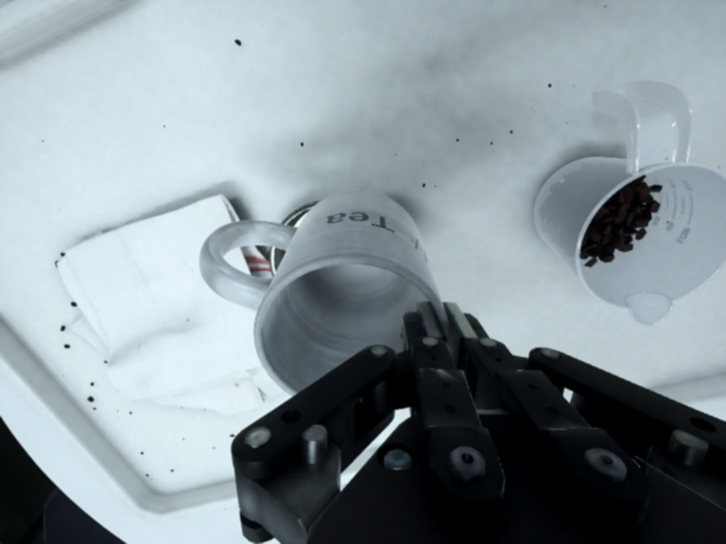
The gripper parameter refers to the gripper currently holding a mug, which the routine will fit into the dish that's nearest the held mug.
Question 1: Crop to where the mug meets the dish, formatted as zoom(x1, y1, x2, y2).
zoom(160, 50, 540, 430)
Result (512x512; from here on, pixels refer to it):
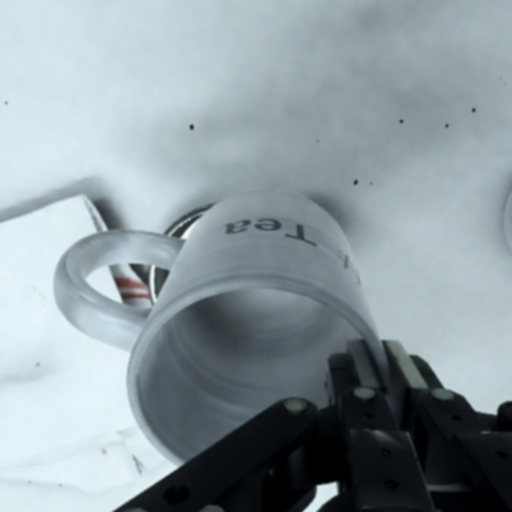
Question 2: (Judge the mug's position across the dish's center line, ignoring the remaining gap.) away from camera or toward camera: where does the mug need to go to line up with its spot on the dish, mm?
away from camera, 24.3 mm
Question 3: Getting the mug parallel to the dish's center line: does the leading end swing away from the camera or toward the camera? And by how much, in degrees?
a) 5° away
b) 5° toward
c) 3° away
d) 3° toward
c
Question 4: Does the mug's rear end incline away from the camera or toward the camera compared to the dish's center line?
away
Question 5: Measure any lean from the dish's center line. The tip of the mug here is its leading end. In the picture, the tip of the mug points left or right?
left
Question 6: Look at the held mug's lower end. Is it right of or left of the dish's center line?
right
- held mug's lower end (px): x=267, y=272
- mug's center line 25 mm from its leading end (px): x=265, y=296
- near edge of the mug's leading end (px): x=284, y=190
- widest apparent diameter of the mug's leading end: 170 px
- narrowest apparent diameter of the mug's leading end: 154 px
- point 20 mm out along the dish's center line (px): x=232, y=306
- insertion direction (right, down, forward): [0.03, -0.42, 0.91]
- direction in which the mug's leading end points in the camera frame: [0.02, -0.46, 0.89]
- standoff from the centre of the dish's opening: 25.9 mm
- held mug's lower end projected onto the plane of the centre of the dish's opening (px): x=269, y=254
